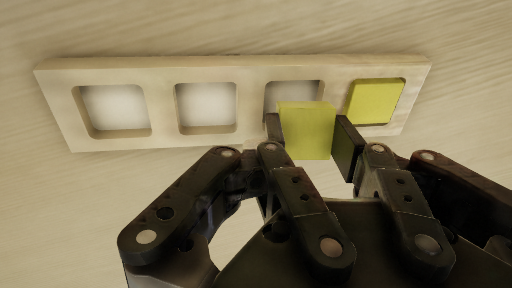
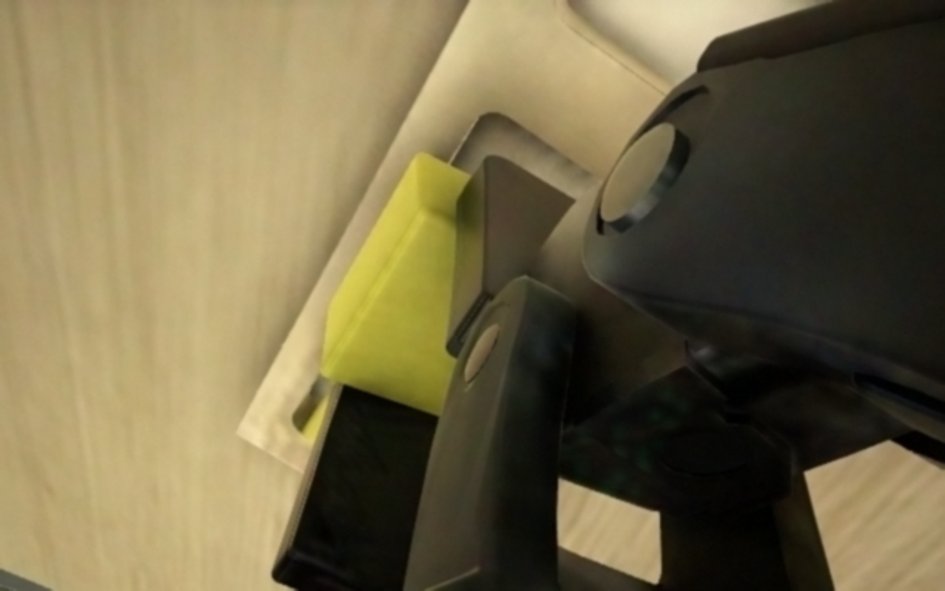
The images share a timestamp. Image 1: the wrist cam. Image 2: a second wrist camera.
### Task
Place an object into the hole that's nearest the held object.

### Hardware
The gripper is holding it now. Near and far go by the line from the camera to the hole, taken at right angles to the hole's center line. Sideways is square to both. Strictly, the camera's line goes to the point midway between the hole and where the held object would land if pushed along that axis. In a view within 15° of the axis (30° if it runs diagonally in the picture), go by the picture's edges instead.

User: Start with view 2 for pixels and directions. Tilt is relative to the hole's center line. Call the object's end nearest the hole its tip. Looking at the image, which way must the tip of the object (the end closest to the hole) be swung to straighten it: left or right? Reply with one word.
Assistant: right
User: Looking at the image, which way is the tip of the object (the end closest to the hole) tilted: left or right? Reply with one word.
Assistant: left
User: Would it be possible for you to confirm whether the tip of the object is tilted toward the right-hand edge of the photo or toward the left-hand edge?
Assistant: It is tilted toward the left-hand edge.
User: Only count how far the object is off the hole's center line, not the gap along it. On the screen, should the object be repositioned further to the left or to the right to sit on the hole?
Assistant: It should be repositioned further to the right.
